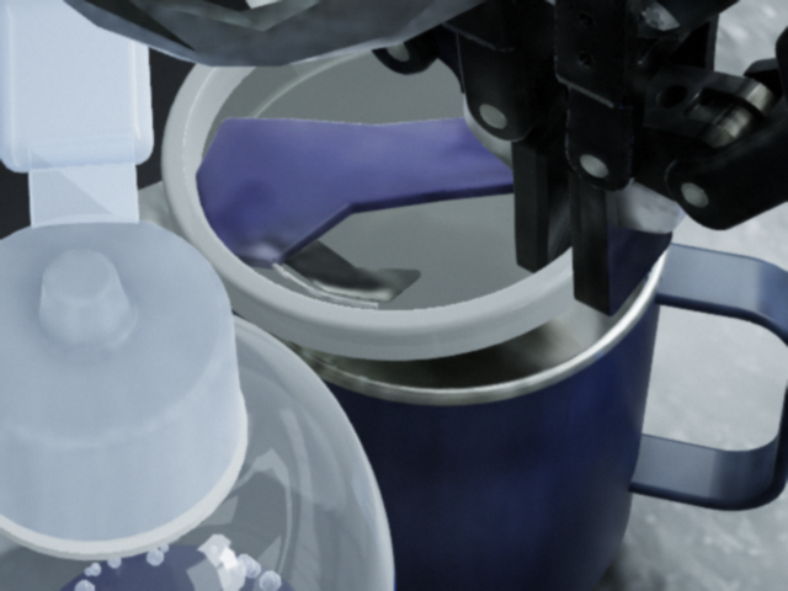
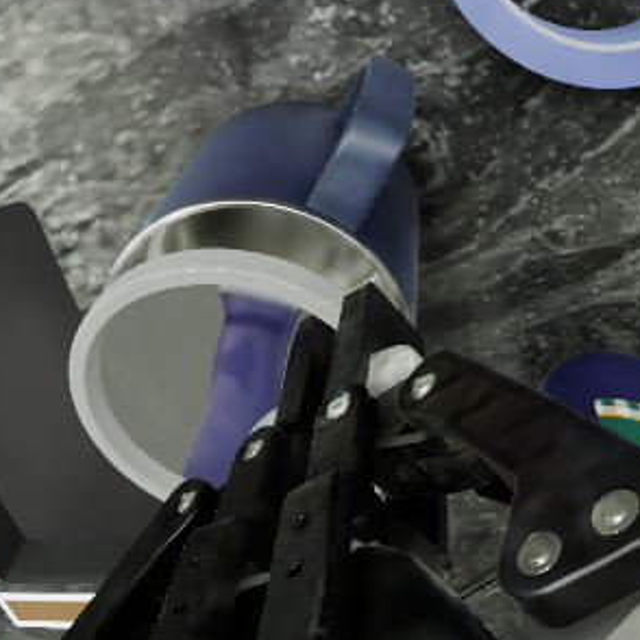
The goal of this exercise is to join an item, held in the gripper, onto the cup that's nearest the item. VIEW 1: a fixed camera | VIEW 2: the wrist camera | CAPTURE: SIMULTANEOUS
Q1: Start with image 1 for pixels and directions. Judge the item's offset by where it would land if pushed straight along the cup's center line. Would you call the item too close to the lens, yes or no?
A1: Yes
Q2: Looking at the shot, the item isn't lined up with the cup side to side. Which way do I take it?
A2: Right
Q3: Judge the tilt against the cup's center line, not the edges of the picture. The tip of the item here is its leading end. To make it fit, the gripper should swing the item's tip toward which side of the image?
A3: Left
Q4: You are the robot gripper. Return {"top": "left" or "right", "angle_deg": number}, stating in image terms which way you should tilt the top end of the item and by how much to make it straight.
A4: {"top": "right", "angle_deg": 5}
